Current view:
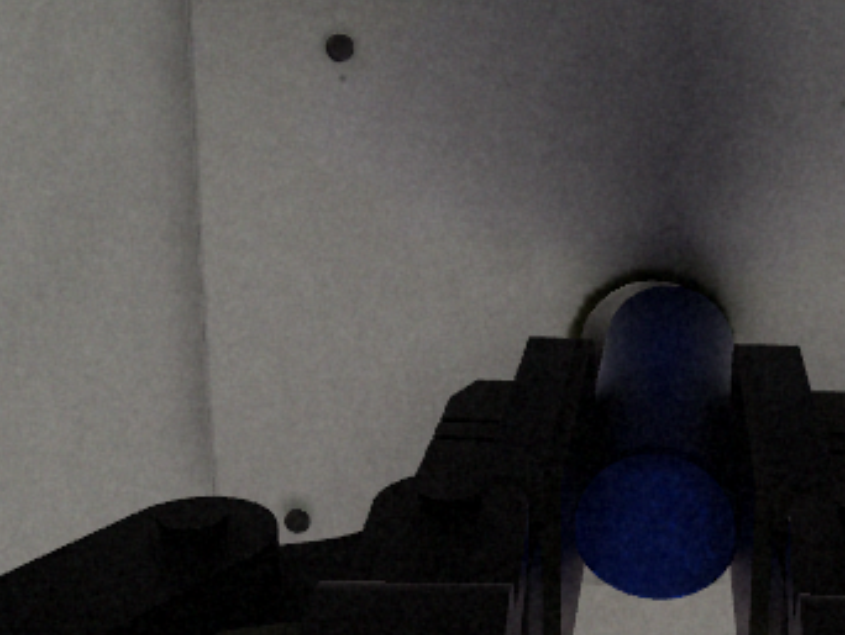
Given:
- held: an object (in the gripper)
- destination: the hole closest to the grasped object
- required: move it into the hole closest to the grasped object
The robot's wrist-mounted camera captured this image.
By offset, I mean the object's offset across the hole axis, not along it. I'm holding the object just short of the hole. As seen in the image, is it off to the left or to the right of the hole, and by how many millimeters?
To the right, 2 mm

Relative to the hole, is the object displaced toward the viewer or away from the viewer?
Toward the viewer

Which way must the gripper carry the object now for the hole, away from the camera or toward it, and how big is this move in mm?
Away from the camera, 1 mm.

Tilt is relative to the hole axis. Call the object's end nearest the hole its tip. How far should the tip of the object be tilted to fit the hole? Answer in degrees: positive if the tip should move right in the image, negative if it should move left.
-5°

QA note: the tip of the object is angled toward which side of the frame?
Right

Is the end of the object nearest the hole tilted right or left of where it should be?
right

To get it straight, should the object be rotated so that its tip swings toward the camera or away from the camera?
Toward the camera

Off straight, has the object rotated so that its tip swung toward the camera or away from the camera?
Away from the camera

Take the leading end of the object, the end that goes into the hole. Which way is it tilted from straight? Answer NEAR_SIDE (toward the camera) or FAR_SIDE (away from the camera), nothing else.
FAR_SIDE
